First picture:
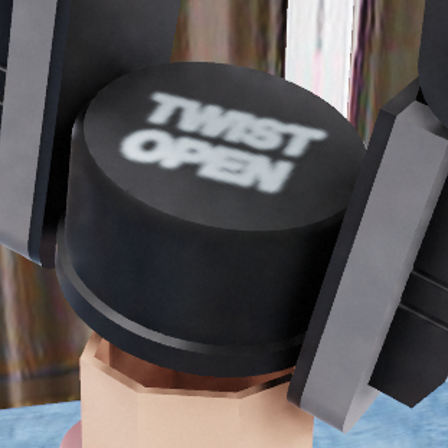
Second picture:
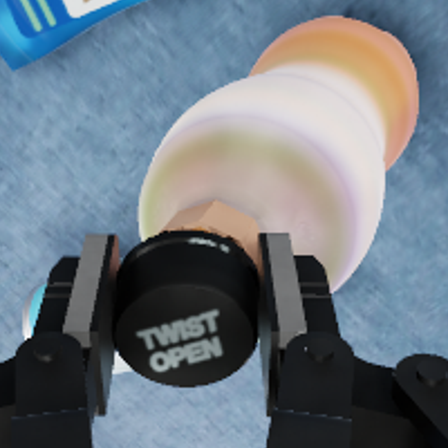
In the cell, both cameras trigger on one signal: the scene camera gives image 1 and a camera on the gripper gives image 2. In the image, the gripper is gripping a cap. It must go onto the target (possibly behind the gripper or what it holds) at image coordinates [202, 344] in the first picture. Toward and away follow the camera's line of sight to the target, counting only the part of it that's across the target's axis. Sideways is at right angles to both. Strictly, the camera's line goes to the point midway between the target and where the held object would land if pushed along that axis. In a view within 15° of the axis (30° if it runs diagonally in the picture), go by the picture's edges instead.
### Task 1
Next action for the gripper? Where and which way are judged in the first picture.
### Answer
Swing the cap's tail end 8° left and 19° to the far side, pivoting on its leading end. Then push it straight on.
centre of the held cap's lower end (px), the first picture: (205, 269)
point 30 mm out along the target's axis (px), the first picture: (206, 77)
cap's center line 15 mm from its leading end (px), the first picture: (227, 158)
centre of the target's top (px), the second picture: (199, 274)
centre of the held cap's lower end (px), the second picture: (188, 288)
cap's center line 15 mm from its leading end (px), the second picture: (186, 333)
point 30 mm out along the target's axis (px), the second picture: (156, 336)
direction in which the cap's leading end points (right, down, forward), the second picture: [0.04, -0.63, 0.78]
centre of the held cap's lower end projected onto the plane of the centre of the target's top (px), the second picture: (199, 271)
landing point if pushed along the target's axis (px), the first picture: (204, 342)
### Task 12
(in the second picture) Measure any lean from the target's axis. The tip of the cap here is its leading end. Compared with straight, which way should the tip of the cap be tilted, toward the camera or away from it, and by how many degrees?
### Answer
Away from the camera, 3°
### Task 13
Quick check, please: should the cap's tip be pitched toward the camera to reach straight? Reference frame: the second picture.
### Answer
No
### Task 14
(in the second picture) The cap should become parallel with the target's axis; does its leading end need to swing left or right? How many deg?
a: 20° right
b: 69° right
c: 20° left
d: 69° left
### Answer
a
